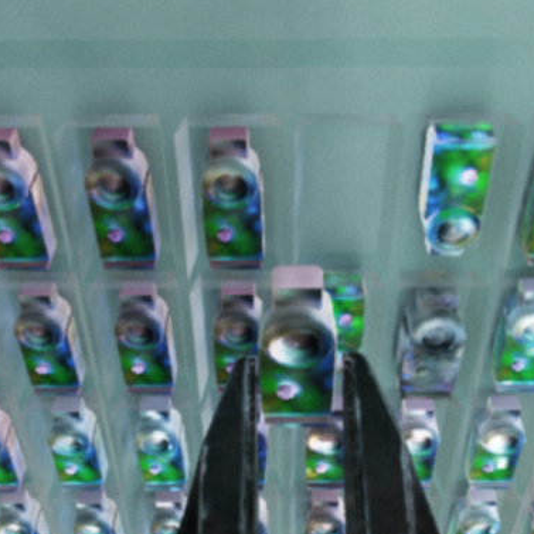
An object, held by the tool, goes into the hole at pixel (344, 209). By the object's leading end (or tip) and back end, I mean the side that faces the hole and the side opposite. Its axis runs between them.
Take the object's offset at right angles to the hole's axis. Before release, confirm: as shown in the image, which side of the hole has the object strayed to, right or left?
Left
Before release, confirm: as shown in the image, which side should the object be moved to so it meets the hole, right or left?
Right
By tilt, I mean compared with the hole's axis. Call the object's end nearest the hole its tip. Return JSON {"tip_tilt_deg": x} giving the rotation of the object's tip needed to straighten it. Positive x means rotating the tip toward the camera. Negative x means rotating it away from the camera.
{"tip_tilt_deg": -2}
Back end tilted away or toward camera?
away
